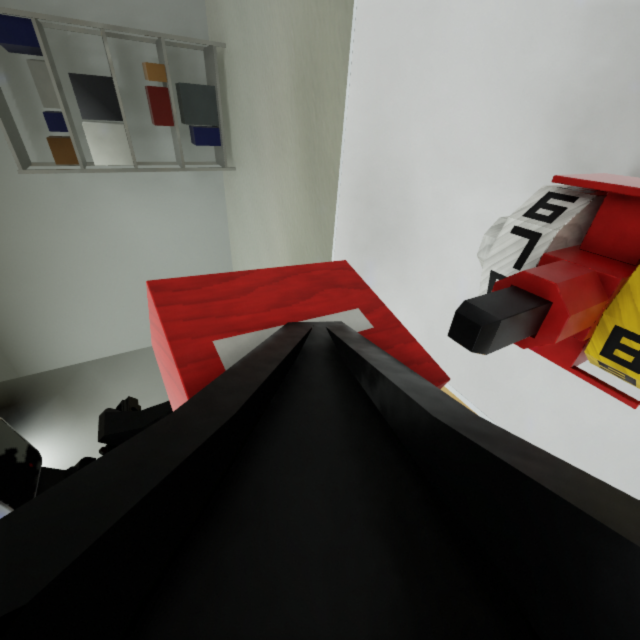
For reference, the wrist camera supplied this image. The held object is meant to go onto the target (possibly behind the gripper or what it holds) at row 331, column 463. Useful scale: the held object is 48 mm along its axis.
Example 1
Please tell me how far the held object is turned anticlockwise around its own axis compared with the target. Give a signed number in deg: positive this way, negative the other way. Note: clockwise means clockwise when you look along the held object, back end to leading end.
-12.8
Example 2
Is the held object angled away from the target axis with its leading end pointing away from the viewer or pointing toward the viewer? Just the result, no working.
Away
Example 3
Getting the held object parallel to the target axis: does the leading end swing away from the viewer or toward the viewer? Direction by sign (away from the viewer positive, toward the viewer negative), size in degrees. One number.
-8.4
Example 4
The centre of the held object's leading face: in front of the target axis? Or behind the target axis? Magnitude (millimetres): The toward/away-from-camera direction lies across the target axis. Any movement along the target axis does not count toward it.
Behind, 4 mm
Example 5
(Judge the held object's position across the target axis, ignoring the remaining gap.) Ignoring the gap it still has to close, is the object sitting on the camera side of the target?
No
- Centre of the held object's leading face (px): (374, 336)
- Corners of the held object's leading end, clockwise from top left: (345, 259), (452, 378), (406, 421), (323, 308)
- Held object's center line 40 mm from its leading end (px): (222, 383)
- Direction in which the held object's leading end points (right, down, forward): [0.81, -0.19, 0.56]
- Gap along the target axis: 26 mm
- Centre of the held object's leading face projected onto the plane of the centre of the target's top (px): (444, 314)
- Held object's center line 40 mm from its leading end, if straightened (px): (217, 386)
